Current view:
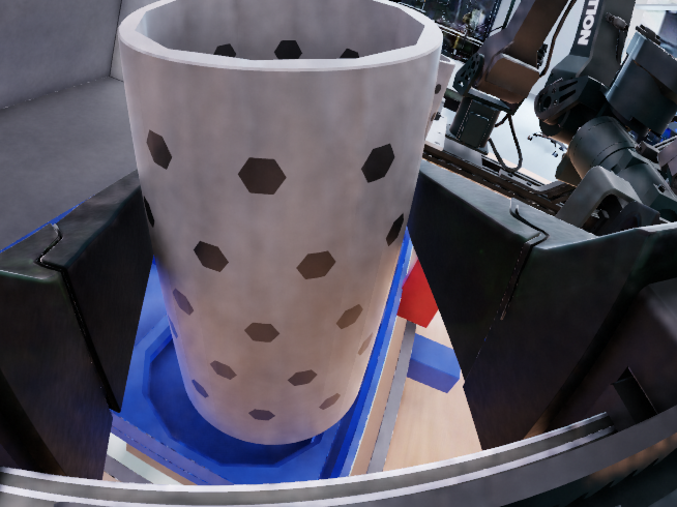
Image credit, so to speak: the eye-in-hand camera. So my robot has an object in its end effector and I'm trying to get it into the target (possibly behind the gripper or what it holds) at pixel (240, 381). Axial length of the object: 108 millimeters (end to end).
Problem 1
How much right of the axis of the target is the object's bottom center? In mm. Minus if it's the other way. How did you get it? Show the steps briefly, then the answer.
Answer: Bottom at (272, 363), target at (240, 381)
Gap along the axis ≈ 13.5 mm
Pushed straight in, it lands at (261, 386)
Its miss has a component of 21.4 px right
Scale that way ≈ 2.93 px/mm
Offset = 21.4 / 2.93 = 7.3 mm
So: +7.3

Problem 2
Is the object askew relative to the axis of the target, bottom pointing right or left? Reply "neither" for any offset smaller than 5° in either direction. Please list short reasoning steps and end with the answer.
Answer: Bottom at (272, 363)
50 mm back along its center line: (275, 253)
If it were straight, that would be at (324, 245)
The difference has a component of 42.1 px left
At about 3.97 px/mm, that's 42.1 / 3.97 = 10.6 mm
Its upper end leans asin(10.6 / 50) = 12° that way, so its bottom points right
So: Right

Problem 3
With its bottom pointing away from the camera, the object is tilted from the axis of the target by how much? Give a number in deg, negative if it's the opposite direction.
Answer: +10

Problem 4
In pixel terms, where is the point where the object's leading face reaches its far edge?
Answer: (295, 299)

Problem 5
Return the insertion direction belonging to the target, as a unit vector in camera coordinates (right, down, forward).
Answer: [-0.25, 0.85, 0.46]

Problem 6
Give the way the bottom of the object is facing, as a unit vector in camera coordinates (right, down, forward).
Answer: [0.00, 0.83, 0.55]

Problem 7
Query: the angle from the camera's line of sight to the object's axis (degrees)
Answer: 33

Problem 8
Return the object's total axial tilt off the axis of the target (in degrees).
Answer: 16
